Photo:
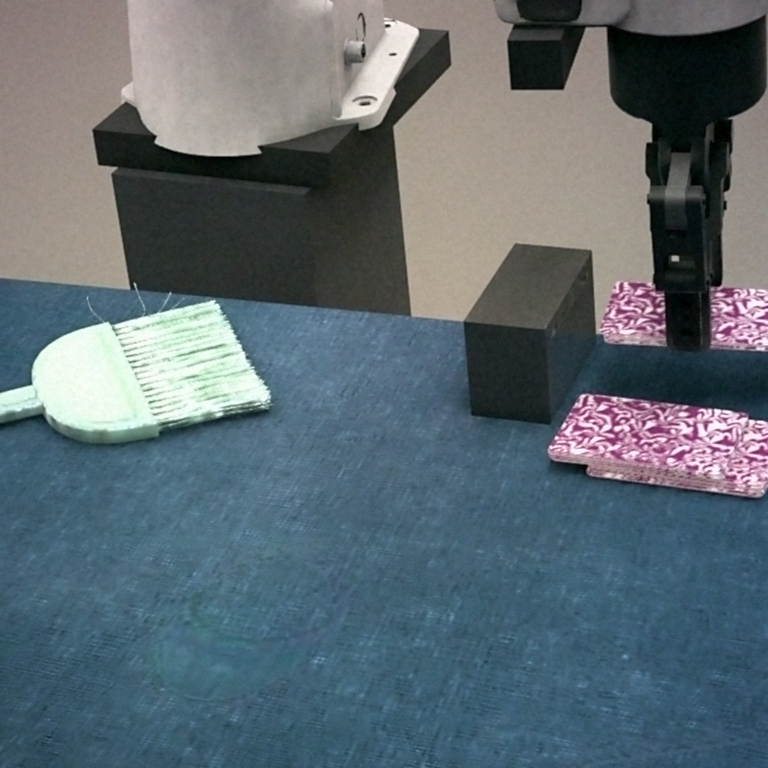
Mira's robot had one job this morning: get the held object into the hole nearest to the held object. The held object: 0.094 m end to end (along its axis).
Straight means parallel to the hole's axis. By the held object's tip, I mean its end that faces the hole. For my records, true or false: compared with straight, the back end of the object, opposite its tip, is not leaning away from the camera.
False
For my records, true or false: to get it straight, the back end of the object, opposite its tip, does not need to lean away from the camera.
True
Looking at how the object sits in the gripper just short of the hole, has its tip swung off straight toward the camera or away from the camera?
Its tip has swung 8° toward the camera.
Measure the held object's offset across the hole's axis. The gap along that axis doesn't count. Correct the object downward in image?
No
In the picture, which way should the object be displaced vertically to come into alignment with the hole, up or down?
Up
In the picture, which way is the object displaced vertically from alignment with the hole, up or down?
Down
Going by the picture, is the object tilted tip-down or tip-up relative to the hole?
tip-down
